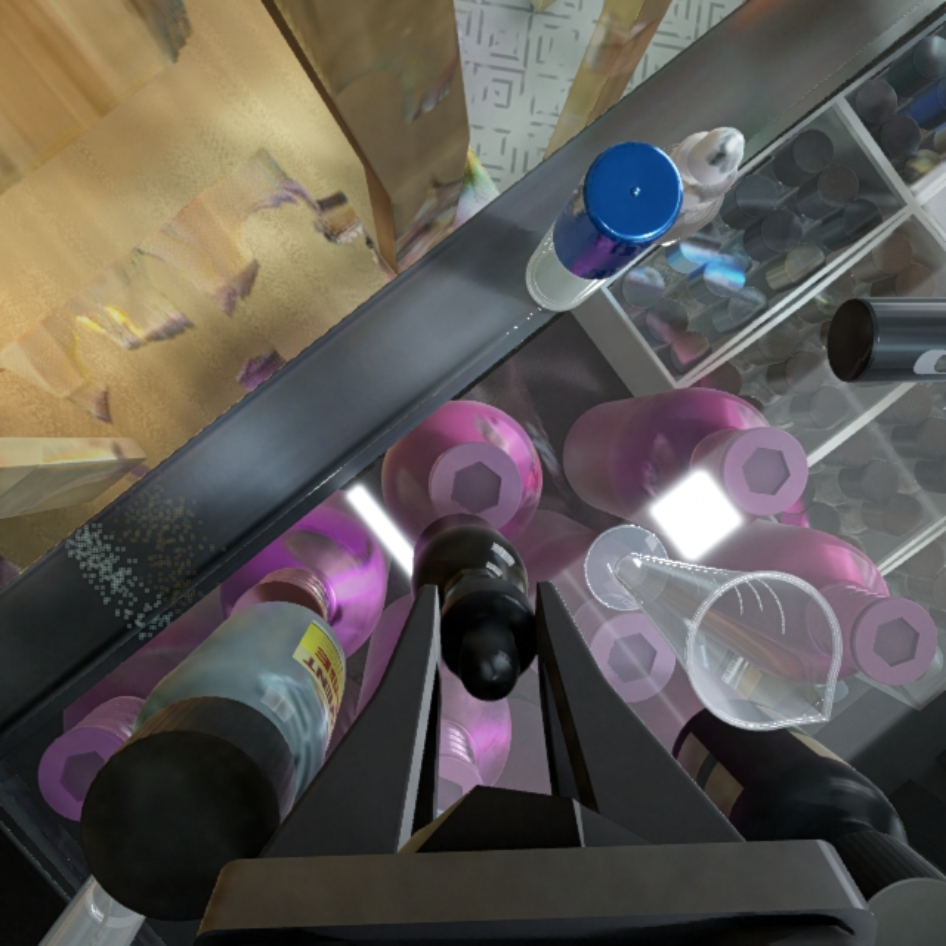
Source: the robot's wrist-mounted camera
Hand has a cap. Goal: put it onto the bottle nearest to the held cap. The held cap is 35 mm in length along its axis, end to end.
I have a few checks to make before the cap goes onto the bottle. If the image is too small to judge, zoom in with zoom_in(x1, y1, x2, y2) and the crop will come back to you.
zoom_in(410, 480, 620, 690)
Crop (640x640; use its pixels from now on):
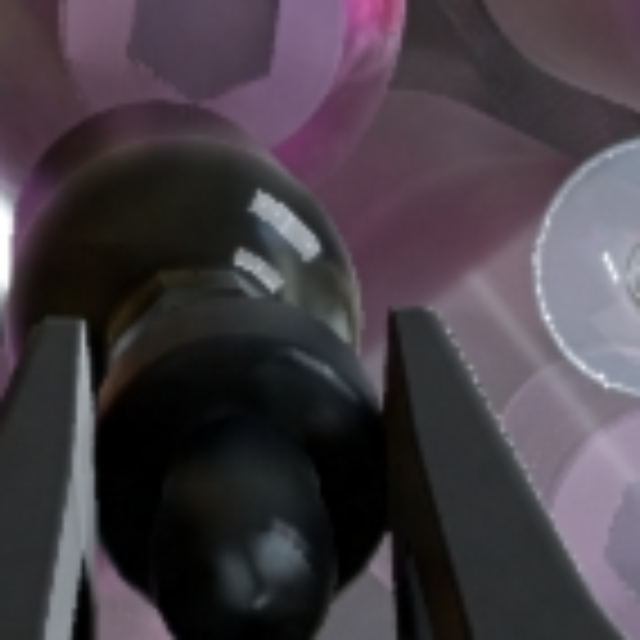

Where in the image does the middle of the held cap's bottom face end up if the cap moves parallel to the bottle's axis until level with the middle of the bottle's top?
(206, 354)

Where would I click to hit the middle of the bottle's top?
(206, 379)

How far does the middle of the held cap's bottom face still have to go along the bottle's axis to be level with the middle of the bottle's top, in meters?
Hard to tell when looking along the axis: probably 0.0120 to 0.0340 m. A look from the side would help.

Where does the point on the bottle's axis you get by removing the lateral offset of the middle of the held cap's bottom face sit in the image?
(237, 463)

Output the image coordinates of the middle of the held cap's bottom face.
(238, 434)

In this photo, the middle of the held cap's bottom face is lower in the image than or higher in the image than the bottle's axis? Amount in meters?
Higher, 0.0022 m

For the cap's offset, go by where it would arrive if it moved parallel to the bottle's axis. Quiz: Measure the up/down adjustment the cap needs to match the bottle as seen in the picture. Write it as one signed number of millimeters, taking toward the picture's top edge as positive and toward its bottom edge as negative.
-2.2 mm

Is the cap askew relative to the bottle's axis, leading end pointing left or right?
Right

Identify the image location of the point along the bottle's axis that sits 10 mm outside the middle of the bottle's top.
(216, 405)

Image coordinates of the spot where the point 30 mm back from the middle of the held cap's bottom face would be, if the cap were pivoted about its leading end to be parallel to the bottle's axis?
(284, 551)

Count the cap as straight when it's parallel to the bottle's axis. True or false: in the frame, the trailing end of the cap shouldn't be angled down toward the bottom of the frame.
True

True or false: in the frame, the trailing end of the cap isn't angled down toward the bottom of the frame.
False

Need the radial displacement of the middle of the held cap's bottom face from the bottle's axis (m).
0.0022 m
